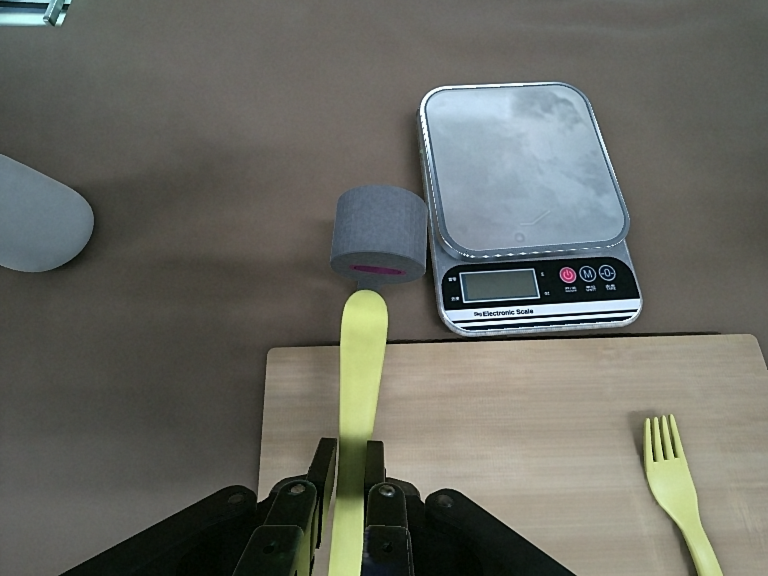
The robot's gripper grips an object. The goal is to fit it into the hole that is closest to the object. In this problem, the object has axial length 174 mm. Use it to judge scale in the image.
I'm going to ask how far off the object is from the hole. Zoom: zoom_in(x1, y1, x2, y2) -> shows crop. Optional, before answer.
zoom_in(240, 200, 500, 460)
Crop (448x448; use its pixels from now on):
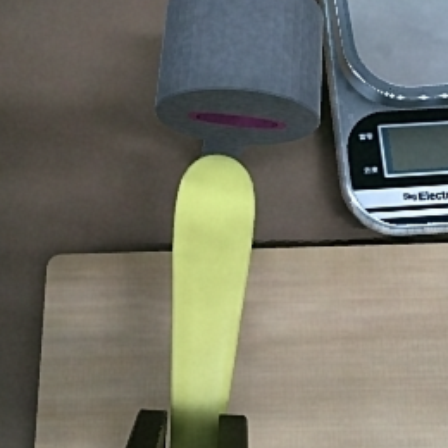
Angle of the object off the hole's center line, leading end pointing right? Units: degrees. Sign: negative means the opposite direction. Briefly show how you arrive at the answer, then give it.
Leading end at [220, 155]
50 mm back along its center line: [204, 327]
If it were straight, that would be at [205, 327]
The difference has a component of 1.3 px left
At about 3.61 px/mm, that's 1.3 / 3.61 = 0.4 mm
Its tail end leans asin(0.4 / 50) = 0° that way
So: 0
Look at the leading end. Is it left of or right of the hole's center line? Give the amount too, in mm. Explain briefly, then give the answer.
Leading end at [220, 155], hole at [237, 120]
Gap along the axis ≈ 12.1 mm
Pushed straight in, it lands at [223, 117]
Its miss has a component of 14.2 px left
Scale that way ≈ 3.22 px/mm
Offset = 14.2 / 3.22 = 4.4 mm
So: 4.4 mm left
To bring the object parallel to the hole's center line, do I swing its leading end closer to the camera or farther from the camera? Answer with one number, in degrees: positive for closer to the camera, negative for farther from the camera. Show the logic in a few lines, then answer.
If it were straight, the object would be seen about 74° from end-on
It's seen about 73° from end-on
Its tail end leans 74 - 73 = 1° closer to the camera, so its leading end points farther from the camera
So: 1
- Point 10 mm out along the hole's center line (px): [234, 151]
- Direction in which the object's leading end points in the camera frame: [0.07, -0.95, 0.30]
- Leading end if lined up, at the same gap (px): [234, 158]
